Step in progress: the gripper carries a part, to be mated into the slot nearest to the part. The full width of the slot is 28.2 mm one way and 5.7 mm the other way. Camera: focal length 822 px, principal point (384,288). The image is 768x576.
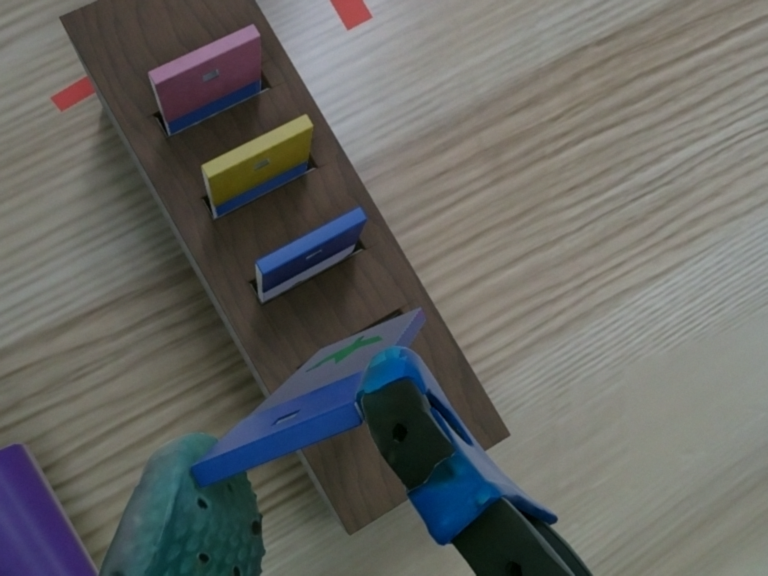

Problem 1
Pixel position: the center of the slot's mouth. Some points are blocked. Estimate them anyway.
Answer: (355,350)
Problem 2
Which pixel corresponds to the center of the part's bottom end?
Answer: (372,334)
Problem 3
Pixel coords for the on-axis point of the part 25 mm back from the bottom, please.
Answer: (350,360)
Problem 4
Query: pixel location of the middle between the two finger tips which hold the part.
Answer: (280,363)
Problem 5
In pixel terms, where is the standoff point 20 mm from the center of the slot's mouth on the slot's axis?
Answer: (364,339)
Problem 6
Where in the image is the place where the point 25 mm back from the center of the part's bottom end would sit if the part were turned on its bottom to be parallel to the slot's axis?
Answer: (388,317)
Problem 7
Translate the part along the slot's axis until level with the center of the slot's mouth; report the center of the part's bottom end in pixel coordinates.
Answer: (366,341)
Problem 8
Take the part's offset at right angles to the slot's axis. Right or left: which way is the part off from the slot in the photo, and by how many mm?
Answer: Right, 2.6 mm
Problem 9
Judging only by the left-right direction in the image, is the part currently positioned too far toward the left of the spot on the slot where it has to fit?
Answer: No
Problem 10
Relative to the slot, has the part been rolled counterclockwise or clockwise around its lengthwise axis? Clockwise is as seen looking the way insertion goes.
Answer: Clockwise
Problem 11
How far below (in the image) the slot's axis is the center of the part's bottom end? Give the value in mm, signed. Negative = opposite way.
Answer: -2.2
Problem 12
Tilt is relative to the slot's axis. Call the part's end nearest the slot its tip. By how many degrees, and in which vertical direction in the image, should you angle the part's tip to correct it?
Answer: 19° down
